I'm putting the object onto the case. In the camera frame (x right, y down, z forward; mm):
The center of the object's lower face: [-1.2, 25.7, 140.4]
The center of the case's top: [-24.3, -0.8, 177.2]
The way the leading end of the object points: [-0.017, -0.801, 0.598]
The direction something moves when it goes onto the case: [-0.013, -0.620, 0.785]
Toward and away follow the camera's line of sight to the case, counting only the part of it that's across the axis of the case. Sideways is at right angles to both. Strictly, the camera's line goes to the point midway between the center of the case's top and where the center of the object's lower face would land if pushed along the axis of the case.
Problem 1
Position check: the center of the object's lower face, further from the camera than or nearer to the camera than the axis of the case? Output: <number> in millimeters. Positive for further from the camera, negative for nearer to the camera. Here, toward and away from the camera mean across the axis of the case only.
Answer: -4.3
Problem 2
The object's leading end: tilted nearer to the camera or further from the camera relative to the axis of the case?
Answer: Nearer
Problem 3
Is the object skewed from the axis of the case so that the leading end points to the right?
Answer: No
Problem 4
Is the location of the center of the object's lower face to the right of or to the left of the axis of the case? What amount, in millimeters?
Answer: Right, 22.3 mm
